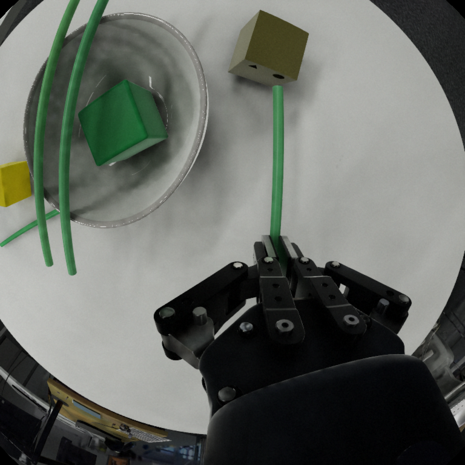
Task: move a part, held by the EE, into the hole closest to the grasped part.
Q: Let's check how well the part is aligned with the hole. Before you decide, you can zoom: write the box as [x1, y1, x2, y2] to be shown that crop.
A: [250, 30, 350, 130]
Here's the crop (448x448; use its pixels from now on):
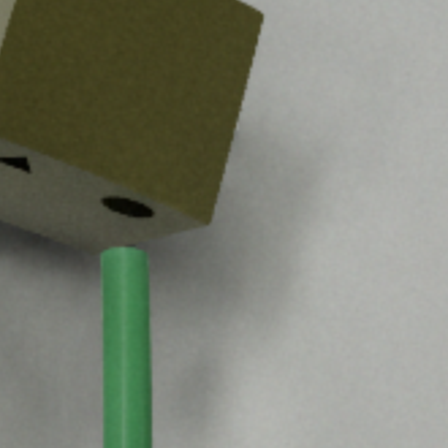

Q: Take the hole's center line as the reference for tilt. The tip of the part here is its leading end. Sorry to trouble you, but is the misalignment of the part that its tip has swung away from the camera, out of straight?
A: Yes

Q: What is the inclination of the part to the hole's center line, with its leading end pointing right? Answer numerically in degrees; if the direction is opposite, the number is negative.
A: -14

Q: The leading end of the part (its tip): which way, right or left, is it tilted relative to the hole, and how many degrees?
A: Left, 14°
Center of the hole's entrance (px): (127, 207)
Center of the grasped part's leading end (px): (124, 256)
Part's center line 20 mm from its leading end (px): (126, 364)
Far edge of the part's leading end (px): (122, 265)
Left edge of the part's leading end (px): (100, 254)
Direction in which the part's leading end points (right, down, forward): [0.02, -0.96, -0.26]
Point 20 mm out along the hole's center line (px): (98, 310)
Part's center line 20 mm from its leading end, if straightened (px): (95, 363)
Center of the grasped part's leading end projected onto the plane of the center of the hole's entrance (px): (137, 209)
